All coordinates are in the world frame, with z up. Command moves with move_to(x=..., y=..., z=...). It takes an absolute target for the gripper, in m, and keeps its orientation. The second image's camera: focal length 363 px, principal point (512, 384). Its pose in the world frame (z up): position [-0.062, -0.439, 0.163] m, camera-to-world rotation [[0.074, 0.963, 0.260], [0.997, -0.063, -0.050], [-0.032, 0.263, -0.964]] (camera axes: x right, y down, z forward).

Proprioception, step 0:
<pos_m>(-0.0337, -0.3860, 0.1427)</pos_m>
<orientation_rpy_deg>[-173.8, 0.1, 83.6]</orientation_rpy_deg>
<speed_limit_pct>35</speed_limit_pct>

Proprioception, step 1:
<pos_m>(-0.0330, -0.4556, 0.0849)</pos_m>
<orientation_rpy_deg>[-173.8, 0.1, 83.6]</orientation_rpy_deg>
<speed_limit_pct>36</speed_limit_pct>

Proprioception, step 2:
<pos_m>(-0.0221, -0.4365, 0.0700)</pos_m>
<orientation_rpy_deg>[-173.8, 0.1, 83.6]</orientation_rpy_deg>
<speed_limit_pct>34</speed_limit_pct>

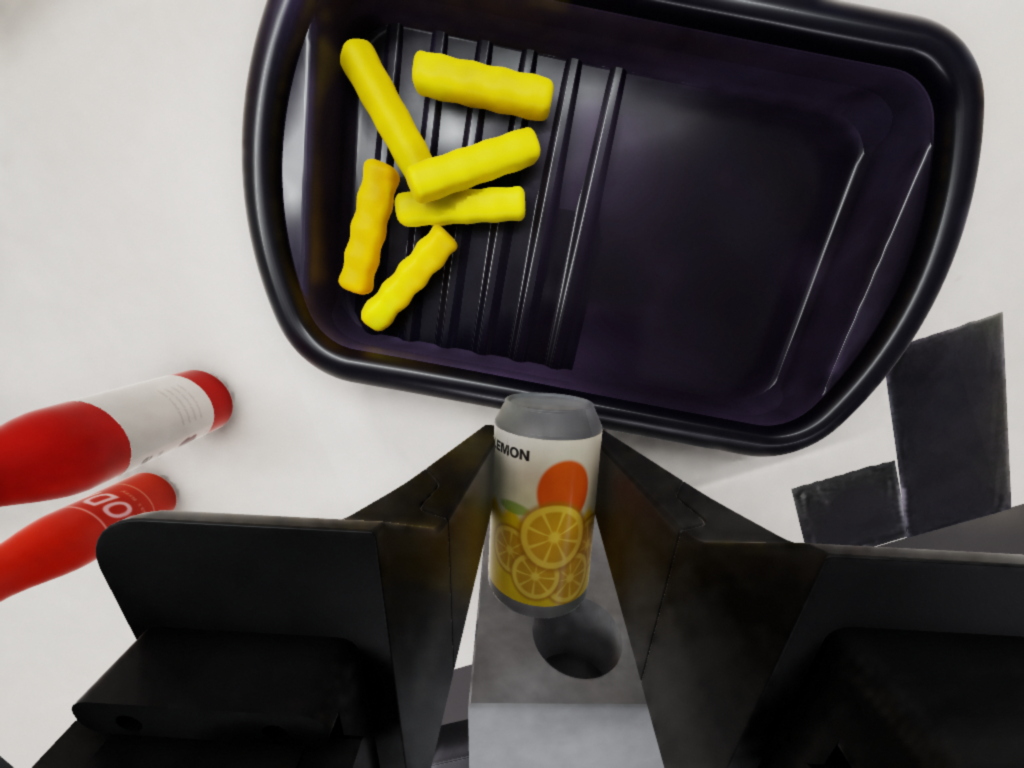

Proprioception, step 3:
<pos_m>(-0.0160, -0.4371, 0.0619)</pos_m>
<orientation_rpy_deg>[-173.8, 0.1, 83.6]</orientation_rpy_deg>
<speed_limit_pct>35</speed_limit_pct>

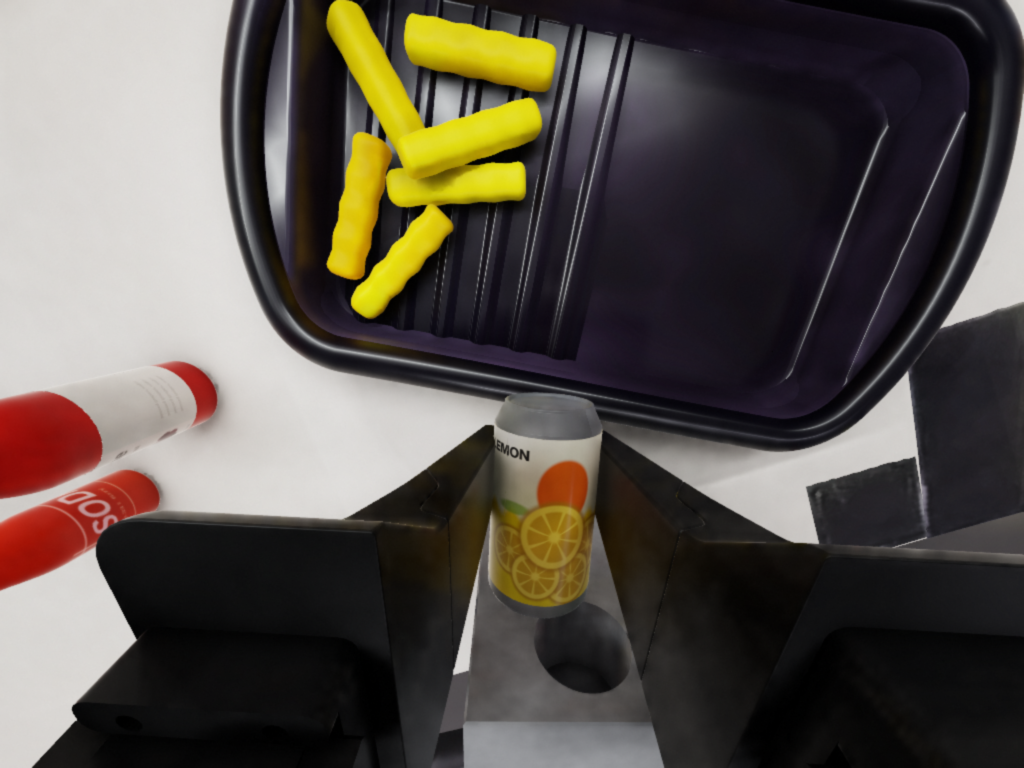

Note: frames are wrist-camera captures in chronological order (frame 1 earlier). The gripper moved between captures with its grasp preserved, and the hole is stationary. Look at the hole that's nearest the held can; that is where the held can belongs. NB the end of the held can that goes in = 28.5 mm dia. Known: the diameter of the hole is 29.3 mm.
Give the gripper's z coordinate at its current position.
0.0619 m
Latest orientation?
[-173.8, 0.1, 83.6]
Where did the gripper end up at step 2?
(-0.0221, -0.4365, 0.0700)
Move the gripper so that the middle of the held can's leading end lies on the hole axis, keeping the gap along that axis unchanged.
move_to(x=-0.0147, y=-0.4228, z=0.0609)
